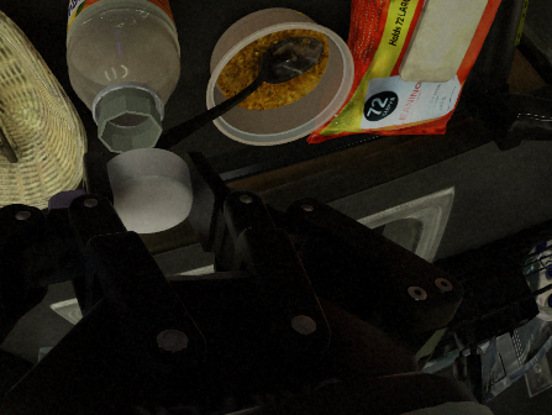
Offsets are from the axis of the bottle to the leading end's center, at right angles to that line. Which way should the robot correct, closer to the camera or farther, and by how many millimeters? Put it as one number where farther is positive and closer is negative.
+12 mm
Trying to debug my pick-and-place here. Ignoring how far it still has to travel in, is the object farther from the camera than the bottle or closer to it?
Closer
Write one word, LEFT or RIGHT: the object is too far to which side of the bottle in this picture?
RIGHT
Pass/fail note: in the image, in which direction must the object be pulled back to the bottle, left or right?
Left
